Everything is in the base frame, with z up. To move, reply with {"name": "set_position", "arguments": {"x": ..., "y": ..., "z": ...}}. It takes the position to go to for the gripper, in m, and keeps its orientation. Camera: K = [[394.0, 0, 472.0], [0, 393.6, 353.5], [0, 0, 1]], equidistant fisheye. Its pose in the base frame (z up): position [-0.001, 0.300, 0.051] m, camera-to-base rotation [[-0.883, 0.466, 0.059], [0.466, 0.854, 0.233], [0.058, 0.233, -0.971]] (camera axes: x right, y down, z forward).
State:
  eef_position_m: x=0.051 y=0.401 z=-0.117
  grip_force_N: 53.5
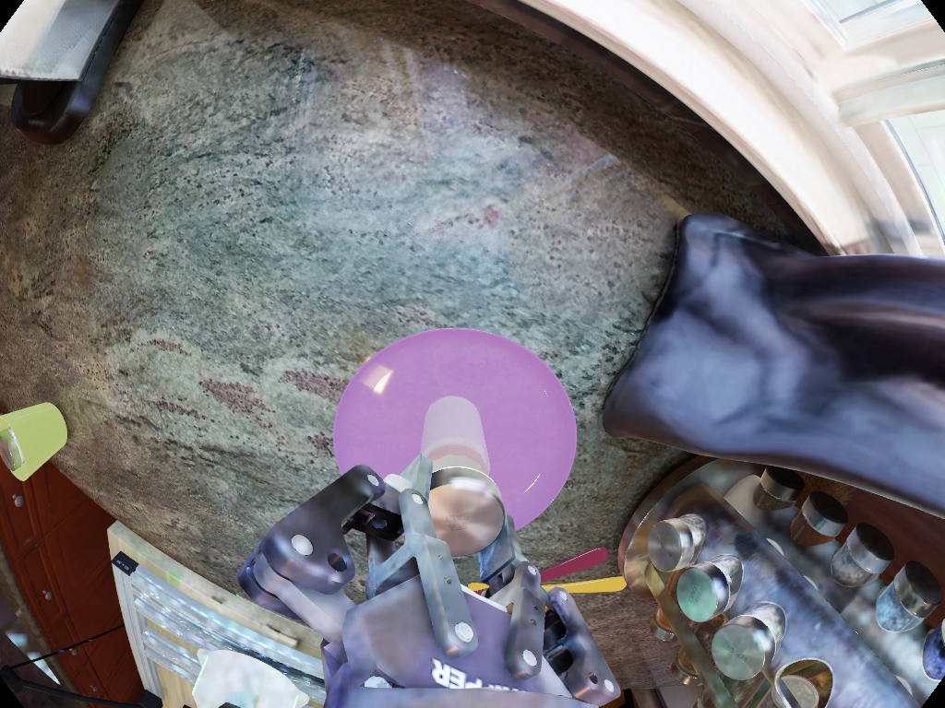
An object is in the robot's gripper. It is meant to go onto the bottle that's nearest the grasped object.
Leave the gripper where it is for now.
{"name": "set_position", "arguments": {"x": 0.051, "y": 0.401, "z": -0.117}}
